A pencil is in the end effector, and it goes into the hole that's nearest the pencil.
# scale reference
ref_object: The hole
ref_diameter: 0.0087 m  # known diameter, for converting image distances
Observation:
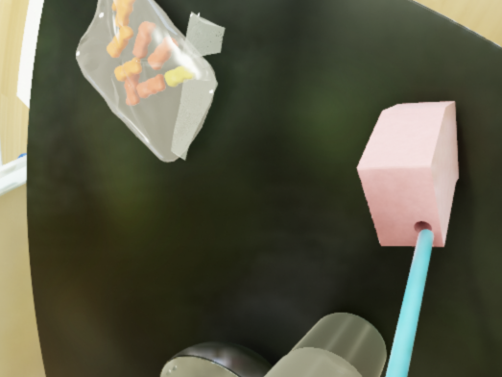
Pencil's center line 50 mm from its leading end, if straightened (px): [407, 322]
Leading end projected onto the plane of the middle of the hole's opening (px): [427, 228]
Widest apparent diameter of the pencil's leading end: 16 px
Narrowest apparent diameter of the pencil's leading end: 12 px

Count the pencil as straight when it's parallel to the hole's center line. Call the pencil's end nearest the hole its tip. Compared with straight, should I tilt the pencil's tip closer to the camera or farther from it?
Closer to the camera.
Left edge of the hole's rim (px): [413, 225]
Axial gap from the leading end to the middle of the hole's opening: 4.3 mm
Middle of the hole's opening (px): [422, 227]
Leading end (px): [426, 234]
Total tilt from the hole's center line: 9.7°
